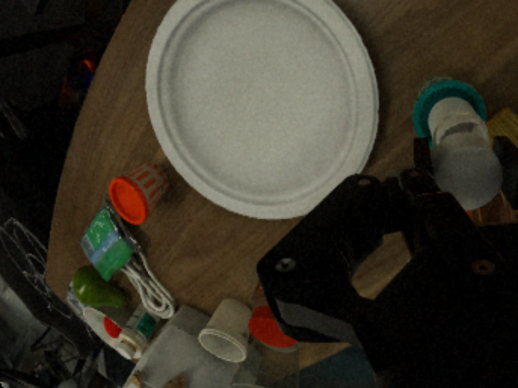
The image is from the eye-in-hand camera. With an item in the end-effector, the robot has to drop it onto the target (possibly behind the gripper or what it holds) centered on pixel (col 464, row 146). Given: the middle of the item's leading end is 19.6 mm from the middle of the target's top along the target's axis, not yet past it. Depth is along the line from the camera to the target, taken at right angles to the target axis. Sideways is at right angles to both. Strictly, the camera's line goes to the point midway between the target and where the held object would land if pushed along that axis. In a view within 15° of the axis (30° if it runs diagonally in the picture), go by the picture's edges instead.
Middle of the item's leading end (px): (461, 162)
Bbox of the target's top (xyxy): [437, 121, 490, 170]
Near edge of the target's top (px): (454, 123)
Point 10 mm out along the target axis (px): (468, 153)
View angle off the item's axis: 27 degrees
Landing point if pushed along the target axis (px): (455, 147)
